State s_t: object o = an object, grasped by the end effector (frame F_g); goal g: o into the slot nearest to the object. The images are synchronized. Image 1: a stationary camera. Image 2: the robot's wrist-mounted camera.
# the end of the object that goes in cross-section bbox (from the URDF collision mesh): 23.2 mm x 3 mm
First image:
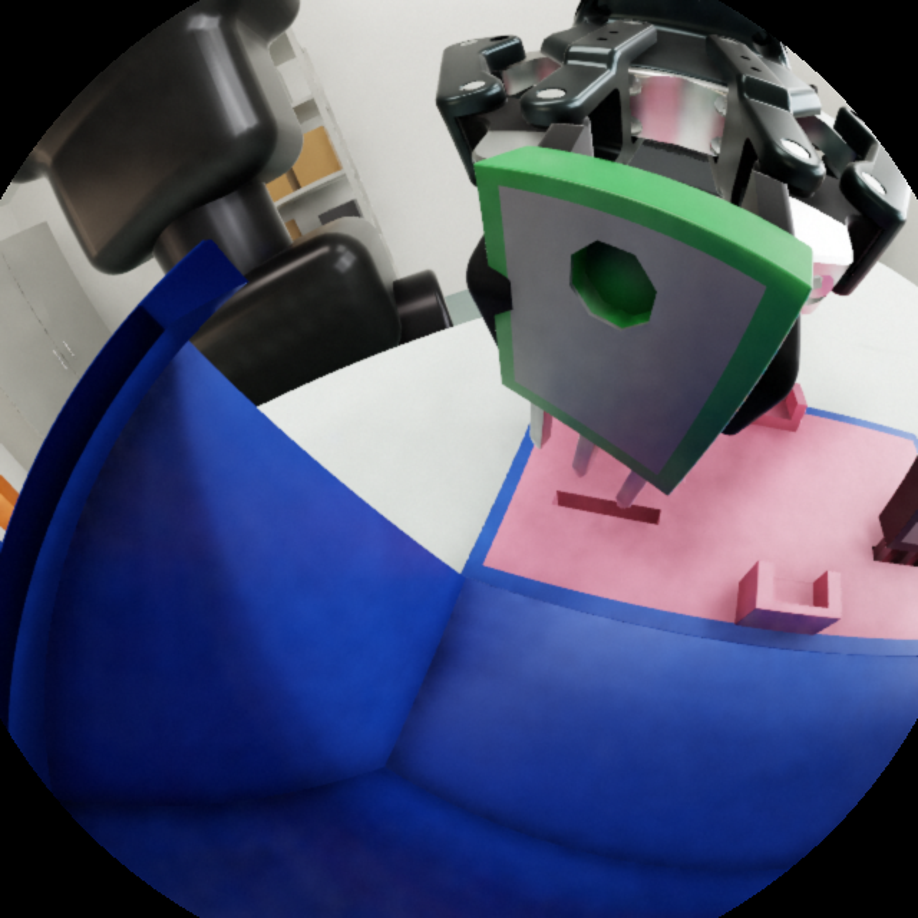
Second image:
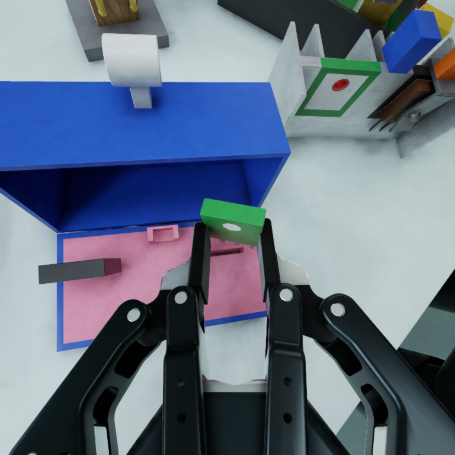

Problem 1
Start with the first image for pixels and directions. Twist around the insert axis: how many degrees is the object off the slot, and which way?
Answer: 21°, clockwise

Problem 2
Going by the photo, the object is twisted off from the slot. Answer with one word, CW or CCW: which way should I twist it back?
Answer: CCW

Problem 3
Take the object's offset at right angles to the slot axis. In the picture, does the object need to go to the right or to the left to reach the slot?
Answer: It needs to go to the right.

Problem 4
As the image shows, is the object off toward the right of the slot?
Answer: No

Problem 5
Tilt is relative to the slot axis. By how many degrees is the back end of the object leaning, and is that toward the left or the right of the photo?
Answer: 10°, toward the right.

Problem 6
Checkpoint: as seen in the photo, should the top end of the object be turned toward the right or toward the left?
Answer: left

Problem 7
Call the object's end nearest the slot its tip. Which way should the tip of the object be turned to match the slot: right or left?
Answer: Right

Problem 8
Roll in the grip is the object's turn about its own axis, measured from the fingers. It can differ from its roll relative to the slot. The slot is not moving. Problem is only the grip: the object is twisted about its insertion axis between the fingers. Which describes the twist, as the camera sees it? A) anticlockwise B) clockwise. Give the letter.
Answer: B

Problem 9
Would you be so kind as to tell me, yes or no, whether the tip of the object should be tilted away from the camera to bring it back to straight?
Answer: No

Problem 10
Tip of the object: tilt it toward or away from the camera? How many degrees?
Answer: Toward, 12°

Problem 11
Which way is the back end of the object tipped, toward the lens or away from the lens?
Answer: Toward the lens
